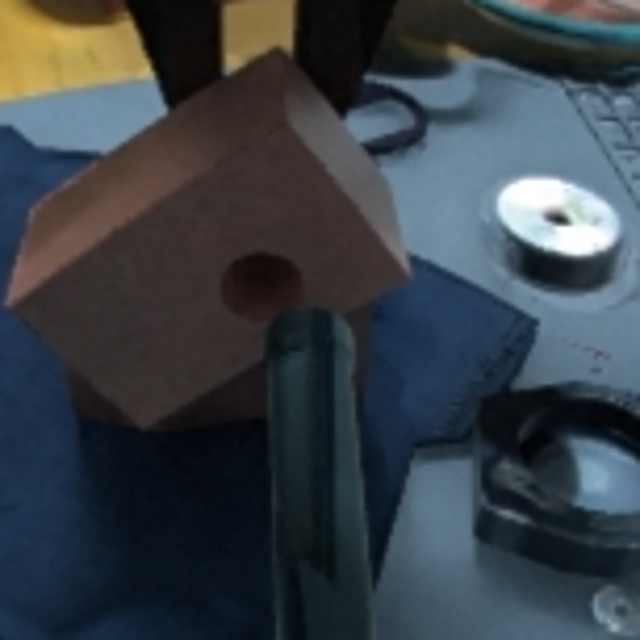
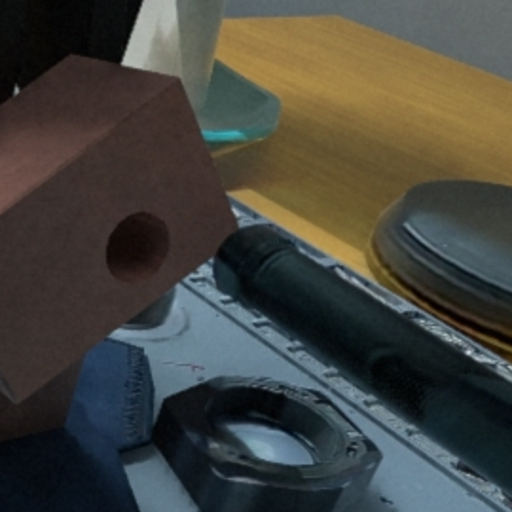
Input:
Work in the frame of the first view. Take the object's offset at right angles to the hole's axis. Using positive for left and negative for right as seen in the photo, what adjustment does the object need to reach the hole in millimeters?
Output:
+5 mm
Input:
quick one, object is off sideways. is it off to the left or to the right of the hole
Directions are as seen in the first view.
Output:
to the right
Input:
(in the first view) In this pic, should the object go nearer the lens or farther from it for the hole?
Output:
Farther
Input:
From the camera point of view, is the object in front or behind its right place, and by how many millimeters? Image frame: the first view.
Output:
In front, 3 mm
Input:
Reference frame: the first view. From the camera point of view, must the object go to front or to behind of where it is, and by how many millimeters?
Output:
To behind, 3 mm
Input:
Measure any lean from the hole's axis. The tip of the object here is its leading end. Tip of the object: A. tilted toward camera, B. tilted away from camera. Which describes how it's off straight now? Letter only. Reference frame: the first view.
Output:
A
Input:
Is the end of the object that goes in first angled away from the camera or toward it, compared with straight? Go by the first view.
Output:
toward
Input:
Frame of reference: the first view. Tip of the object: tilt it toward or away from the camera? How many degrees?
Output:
Away, 7.9°
